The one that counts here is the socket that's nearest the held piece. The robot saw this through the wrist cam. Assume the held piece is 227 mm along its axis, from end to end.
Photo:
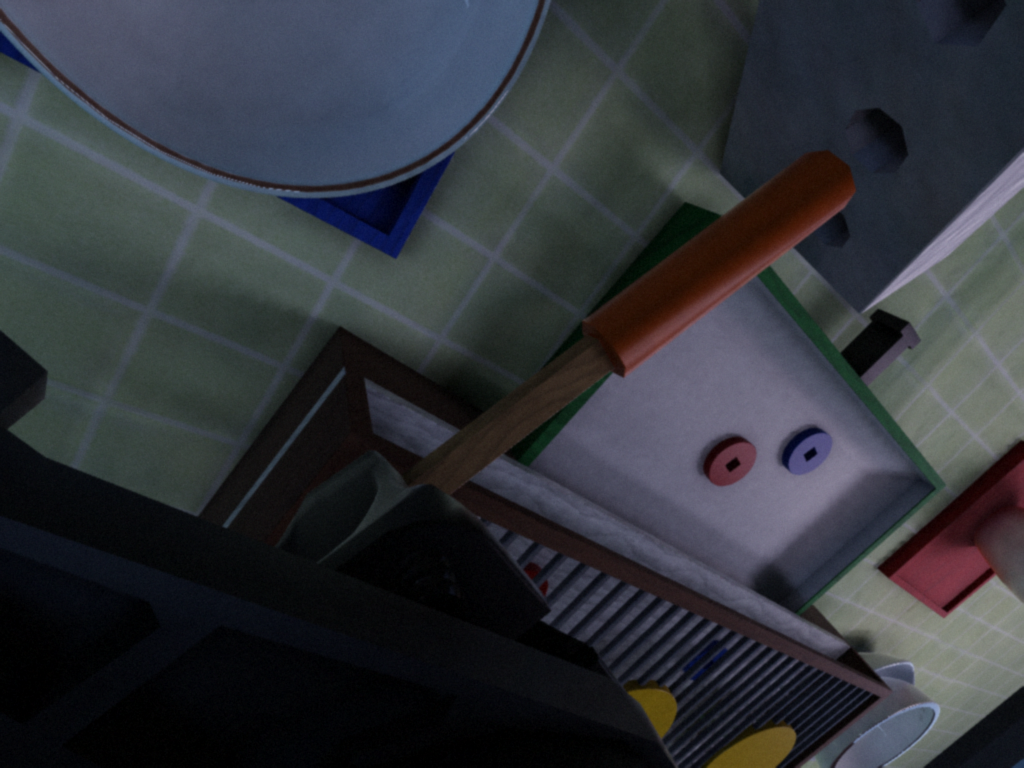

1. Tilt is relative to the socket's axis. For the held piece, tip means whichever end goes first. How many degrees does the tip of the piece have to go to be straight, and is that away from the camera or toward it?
8°, toward the camera
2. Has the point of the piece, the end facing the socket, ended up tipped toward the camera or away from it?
Away from it
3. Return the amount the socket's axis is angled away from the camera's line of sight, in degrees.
53
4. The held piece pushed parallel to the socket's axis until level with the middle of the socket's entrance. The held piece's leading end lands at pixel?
(893, 133)
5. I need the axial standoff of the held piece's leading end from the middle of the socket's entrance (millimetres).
20.6
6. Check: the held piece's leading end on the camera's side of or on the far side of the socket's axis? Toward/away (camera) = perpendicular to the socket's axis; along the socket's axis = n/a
Camera's side
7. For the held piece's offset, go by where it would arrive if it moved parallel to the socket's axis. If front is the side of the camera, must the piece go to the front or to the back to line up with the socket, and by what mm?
To the back, 6.7 mm.
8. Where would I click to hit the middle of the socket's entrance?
(875, 141)
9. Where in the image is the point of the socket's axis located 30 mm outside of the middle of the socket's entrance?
(781, 205)
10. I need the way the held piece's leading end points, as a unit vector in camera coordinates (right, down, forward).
[0.79, -0.60, 0.10]
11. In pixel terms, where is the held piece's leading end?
(826, 179)
